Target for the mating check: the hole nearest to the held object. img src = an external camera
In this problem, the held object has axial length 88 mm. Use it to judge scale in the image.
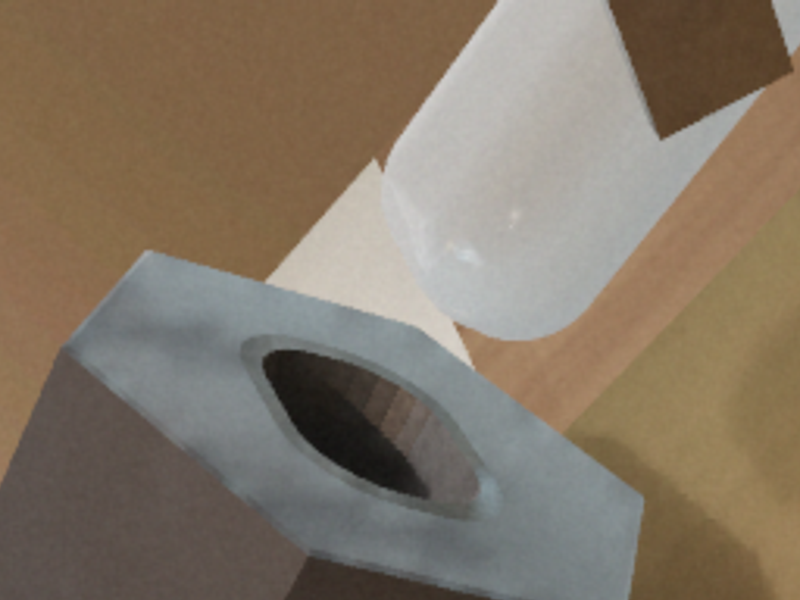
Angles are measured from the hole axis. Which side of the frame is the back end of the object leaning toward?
Right
